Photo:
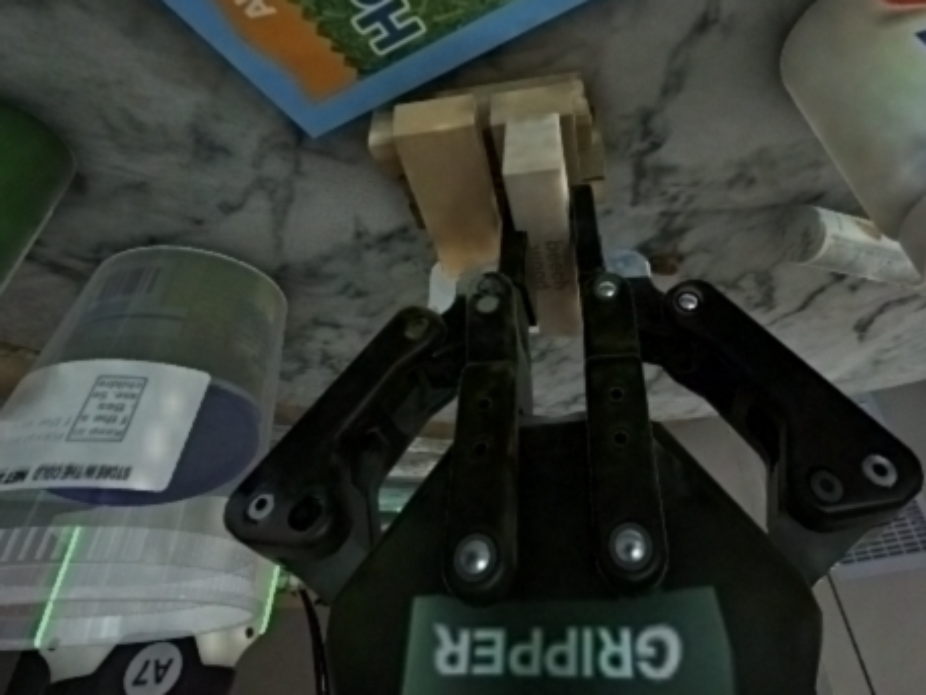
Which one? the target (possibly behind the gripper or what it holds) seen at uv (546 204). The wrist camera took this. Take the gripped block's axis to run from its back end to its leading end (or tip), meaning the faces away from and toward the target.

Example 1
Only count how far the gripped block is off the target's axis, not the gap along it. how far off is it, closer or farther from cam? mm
closer, 4 mm
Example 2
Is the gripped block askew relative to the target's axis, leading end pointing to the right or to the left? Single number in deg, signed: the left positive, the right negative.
-5
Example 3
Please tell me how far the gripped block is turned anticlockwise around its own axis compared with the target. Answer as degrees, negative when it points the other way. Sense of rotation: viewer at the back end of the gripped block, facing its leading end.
1
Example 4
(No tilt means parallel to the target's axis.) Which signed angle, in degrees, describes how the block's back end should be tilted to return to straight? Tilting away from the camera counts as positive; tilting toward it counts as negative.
+6°
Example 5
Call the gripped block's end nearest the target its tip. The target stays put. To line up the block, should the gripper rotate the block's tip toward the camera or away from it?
Rotate the tip 6° toward the camera.
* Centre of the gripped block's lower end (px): (547, 209)
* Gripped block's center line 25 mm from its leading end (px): (548, 266)
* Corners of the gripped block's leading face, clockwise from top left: (505, 117), (557, 111), (580, 279), (540, 282)
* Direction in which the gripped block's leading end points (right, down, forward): [0.00, -0.71, 0.71]
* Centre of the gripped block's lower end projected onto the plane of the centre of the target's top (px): (545, 195)
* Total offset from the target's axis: 4 mm
